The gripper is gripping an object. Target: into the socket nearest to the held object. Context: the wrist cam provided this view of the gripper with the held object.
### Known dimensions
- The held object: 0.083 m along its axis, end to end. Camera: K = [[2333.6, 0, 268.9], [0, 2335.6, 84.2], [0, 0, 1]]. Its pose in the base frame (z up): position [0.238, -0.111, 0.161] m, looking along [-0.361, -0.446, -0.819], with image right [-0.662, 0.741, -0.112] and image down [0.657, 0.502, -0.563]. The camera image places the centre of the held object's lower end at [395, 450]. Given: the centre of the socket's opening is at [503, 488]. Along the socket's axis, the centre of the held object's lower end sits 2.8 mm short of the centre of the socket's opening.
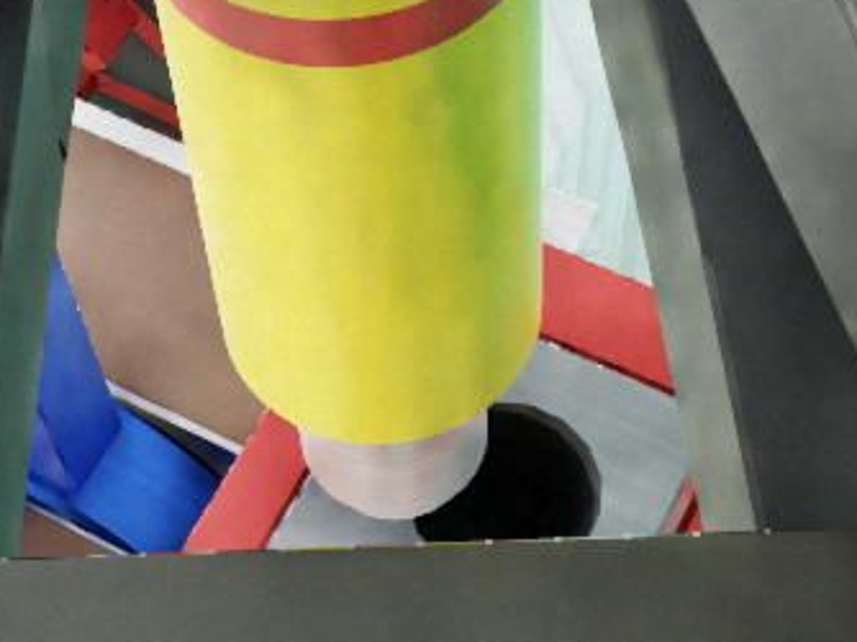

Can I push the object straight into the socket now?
Not yet. Swing the object's tail end 3 degrees toward the viewer, pivoting on its lower end. Move the object 8 mm to the right and 3 mm toward the viewer. Then slide it straight in.
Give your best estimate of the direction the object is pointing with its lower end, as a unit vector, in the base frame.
[0.05, 0.02, -1.00]
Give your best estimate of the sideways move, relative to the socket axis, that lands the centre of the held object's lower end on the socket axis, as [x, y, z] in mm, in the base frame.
[-3.6, 7.5, 0.0]
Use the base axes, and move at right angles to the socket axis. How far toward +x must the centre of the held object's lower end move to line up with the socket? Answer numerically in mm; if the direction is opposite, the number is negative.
-4
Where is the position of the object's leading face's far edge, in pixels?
[388, 377]
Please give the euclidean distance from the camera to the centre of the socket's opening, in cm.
18.1 cm
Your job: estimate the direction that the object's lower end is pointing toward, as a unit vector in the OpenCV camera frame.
[0.09, 0.60, 0.79]
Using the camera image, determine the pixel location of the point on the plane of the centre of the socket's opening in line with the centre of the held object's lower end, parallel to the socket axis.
[398, 466]
